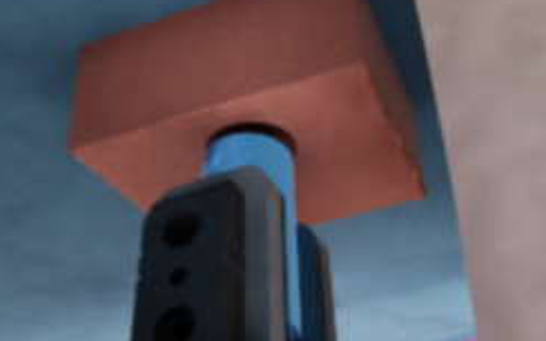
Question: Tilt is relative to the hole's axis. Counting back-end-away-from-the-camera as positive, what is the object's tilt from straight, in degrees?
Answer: -5 degrees
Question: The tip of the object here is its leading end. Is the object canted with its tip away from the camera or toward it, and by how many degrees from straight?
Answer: Tip away from the camera, 5°
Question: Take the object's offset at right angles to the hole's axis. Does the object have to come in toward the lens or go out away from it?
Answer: out
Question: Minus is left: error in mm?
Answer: -1 mm
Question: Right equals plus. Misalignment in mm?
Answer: -1 mm
